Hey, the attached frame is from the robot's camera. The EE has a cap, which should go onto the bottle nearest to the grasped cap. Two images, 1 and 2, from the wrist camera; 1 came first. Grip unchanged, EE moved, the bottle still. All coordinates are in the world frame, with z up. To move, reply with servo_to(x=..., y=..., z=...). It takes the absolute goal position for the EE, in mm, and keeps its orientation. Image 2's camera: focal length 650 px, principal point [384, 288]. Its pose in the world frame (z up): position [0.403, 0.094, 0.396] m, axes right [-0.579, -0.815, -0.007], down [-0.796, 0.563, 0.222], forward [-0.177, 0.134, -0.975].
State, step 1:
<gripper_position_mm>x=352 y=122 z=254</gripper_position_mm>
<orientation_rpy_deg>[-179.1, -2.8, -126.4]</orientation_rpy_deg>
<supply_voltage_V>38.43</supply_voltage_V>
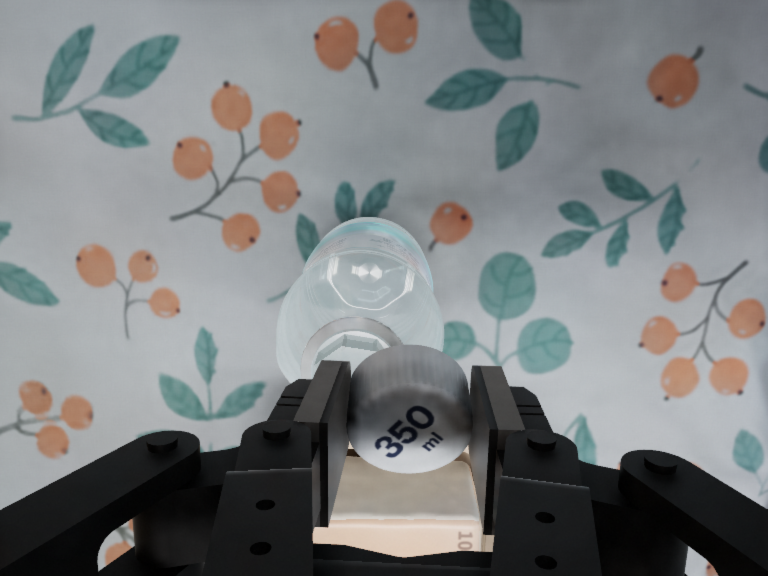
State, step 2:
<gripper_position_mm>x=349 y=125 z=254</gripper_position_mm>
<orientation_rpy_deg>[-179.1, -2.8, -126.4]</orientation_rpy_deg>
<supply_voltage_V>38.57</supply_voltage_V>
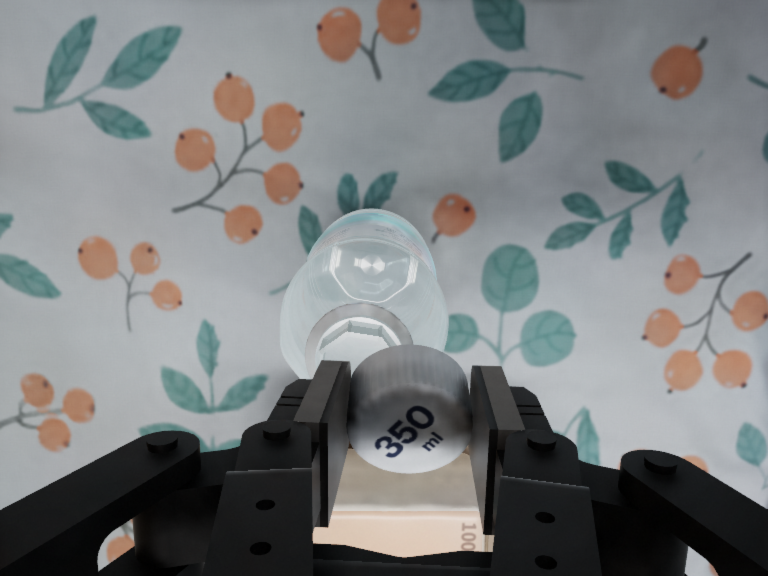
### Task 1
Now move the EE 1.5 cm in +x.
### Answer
servo_to(x=364, y=125, z=254)
